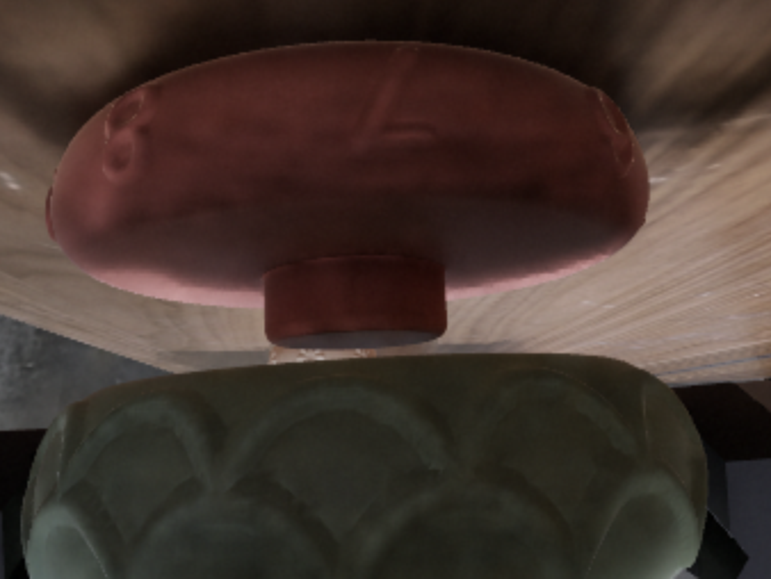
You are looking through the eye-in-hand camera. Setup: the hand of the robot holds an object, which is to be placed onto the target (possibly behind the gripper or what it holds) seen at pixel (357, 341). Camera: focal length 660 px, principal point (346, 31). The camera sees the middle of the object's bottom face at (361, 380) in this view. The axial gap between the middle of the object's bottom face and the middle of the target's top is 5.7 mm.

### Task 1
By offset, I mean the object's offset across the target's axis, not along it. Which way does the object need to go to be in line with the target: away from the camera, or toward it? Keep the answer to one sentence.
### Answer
It needs to go away from the camera.
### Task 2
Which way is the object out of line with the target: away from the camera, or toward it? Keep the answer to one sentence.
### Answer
It is out of line toward the camera.
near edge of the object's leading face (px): (360, 351)
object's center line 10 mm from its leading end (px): (366, 485)
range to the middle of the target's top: 10.3 cm
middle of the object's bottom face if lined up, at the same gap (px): (358, 387)
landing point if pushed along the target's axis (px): (358, 325)
